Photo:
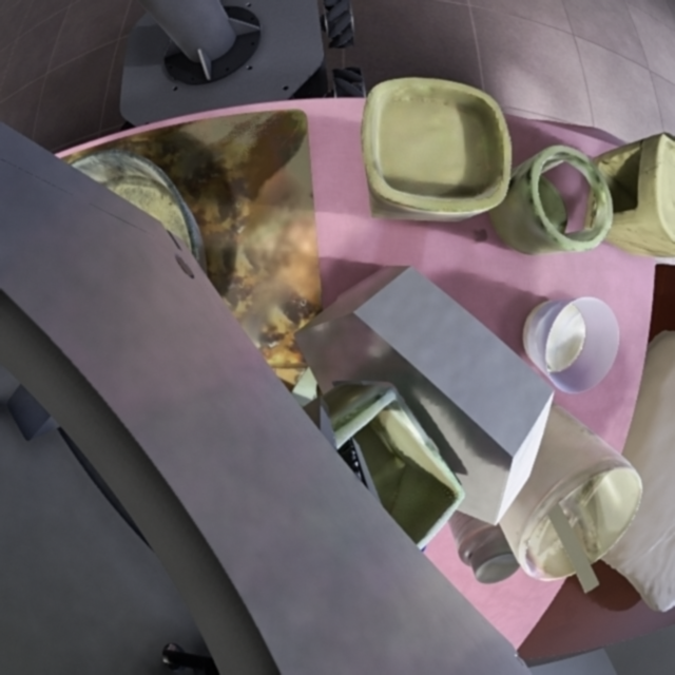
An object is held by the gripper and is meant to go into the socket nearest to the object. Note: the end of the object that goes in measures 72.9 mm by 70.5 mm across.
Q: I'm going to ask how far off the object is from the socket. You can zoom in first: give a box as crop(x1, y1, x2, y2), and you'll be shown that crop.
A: crop(310, 310, 600, 600)
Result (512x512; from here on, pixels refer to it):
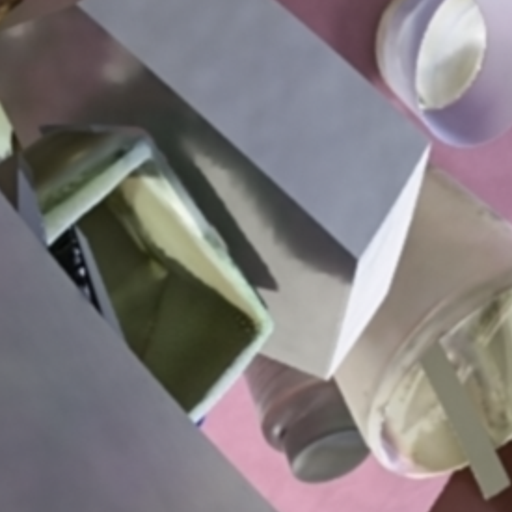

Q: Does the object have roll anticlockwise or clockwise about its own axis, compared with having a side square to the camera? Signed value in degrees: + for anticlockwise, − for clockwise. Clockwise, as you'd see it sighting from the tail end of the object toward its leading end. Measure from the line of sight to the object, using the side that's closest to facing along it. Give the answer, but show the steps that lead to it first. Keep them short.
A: Across its leading end, its midline runs from (90, 126) to (212, 300)
Square to the camera, that would run from (76, 135) to (237, 304)
So it's rolled about 27° clockwise
Final answer: -27

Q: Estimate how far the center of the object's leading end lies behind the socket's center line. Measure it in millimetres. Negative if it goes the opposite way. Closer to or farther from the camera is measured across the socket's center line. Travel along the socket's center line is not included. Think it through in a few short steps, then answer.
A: Leading end at (156, 220), socket at (144, 214)
Gap along the axis ≈ 5.7 mm
Pushed straight in, it lands at (169, 207)
Its miss has a component of 22.2 px toward the viewer
Scale that way ≈ 1.07 px/mm
Offset = 22.2 / 1.07 = 20.7 mm
Final answer: -20.7

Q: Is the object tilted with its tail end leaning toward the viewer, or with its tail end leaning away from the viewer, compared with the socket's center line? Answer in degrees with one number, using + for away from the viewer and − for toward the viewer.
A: 2

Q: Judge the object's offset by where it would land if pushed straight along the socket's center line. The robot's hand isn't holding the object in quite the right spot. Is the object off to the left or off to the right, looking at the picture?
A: It's off to the right.

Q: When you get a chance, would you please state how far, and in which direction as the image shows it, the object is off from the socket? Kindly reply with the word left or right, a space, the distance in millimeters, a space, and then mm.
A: right 4.1 mm

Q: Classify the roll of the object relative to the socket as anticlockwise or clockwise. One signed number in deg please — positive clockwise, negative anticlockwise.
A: -3

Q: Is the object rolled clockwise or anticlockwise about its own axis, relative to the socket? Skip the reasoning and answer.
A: anticlockwise

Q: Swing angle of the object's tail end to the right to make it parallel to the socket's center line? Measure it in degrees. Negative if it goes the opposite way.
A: 3
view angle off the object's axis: 74°
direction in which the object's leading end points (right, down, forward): [0.75, -0.57, 0.33]
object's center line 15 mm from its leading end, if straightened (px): (121, 256)
